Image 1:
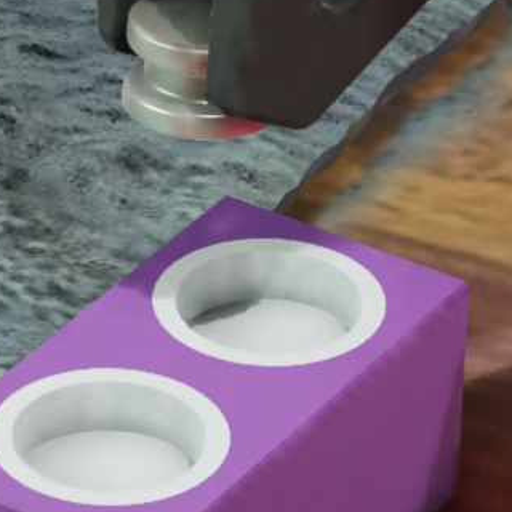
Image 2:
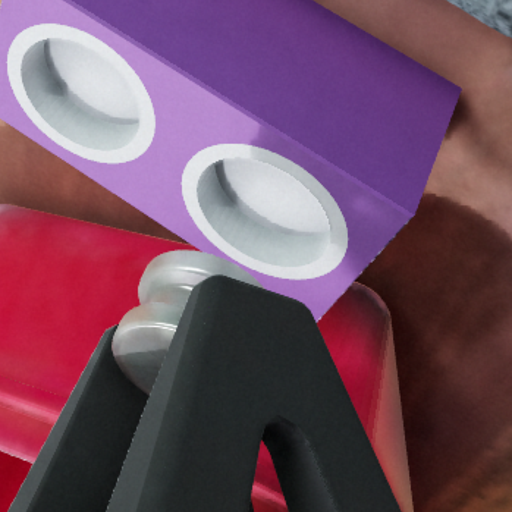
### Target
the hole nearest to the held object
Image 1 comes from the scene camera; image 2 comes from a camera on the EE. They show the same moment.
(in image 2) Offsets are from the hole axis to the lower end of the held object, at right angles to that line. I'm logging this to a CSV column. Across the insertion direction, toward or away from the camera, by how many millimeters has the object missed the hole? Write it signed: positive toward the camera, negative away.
9.1

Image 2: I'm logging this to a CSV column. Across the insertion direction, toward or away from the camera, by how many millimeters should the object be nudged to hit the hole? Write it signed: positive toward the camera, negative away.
-9.1

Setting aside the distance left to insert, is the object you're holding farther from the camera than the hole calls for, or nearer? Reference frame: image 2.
Nearer

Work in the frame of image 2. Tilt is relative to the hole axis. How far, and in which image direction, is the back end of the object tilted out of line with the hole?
6.1° to the right

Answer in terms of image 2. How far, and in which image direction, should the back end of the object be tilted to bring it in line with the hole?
6.1° to the left

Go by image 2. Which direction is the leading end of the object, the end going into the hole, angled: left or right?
left
